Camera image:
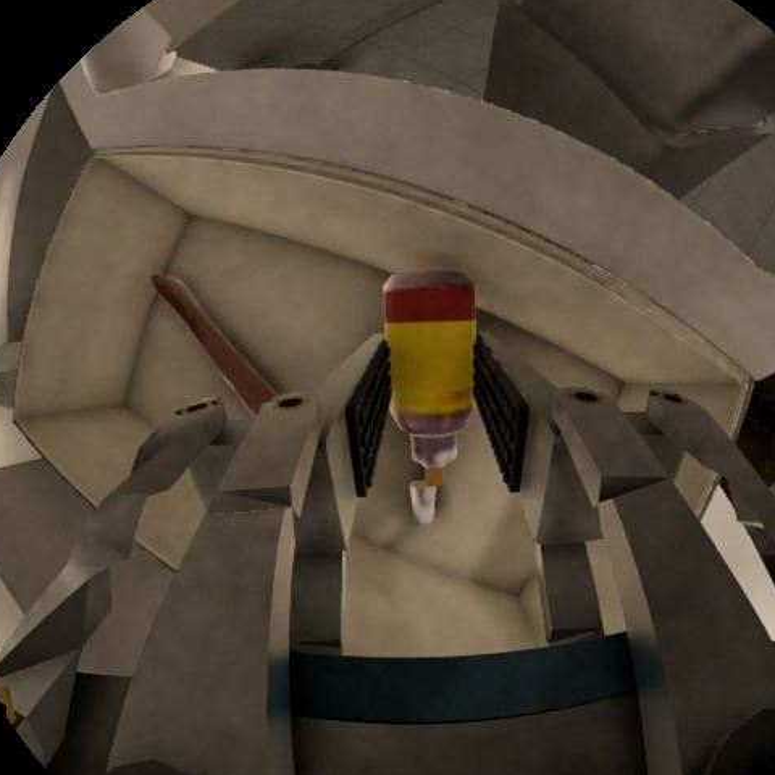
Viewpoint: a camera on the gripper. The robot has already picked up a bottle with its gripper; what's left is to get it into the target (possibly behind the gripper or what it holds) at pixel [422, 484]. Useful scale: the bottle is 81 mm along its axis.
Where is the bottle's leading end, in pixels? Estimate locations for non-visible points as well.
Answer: (435, 482)

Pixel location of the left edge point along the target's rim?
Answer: (411, 484)

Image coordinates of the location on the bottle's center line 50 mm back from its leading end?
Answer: (431, 358)

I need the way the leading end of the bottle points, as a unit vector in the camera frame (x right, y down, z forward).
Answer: [0.02, 0.94, 0.33]

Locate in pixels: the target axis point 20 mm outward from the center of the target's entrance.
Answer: (421, 435)

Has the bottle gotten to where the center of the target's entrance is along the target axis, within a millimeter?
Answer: yes

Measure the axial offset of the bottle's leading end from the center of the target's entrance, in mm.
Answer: 0.8 mm

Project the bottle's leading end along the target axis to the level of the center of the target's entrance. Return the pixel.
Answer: (435, 484)

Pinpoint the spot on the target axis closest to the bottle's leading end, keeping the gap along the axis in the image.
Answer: (422, 482)

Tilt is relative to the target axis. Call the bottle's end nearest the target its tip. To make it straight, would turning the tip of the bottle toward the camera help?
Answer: Yes
